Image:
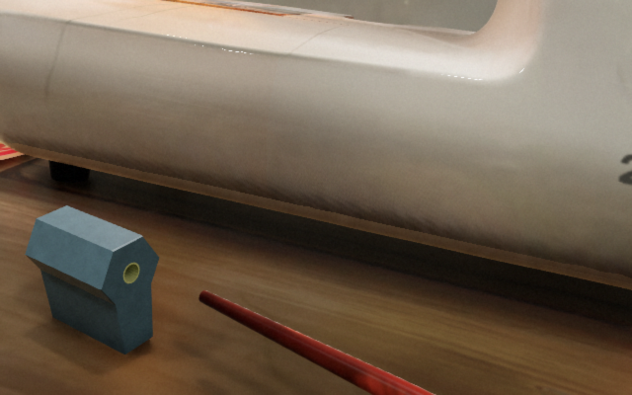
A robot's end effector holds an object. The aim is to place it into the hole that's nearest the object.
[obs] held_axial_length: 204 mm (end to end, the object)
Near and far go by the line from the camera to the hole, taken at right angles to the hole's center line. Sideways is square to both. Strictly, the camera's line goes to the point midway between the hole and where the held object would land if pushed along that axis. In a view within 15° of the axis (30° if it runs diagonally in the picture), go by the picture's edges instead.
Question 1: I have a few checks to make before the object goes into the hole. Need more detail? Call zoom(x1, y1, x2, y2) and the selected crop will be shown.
zoom(120, 190, 290, 360)
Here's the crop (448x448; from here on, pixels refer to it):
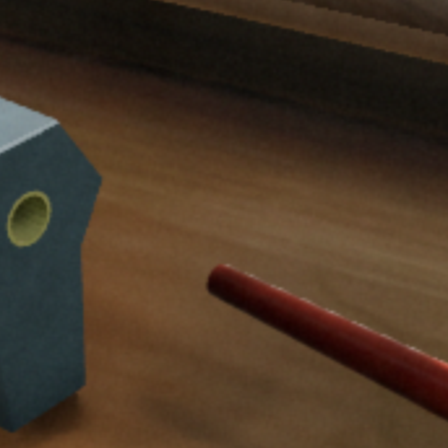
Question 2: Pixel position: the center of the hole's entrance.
[29, 218]
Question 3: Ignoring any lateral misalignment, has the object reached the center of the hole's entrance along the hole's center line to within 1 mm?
no
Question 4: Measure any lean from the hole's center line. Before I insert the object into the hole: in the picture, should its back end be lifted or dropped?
Lifted
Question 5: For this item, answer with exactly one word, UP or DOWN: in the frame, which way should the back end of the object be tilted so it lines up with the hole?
UP
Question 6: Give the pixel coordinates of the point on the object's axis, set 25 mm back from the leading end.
[392, 367]
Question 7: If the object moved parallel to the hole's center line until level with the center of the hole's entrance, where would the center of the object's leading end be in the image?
[75, 217]
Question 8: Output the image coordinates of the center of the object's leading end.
[212, 276]
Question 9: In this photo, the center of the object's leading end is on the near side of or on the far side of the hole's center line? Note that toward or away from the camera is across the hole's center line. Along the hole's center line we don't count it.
far side
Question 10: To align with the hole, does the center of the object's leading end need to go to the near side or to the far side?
near side
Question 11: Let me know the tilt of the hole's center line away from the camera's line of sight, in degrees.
48°
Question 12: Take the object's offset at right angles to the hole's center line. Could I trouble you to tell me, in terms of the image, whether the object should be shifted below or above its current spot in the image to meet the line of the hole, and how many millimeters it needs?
Below, 2.0 mm
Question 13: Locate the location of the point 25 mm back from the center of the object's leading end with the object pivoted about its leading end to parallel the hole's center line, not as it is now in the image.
[403, 358]
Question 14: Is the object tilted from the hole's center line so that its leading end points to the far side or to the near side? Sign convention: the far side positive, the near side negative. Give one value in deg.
3
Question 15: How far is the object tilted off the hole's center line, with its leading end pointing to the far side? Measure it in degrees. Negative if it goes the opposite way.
3
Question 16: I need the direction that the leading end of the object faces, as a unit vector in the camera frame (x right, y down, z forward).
[-0.78, -0.28, 0.56]
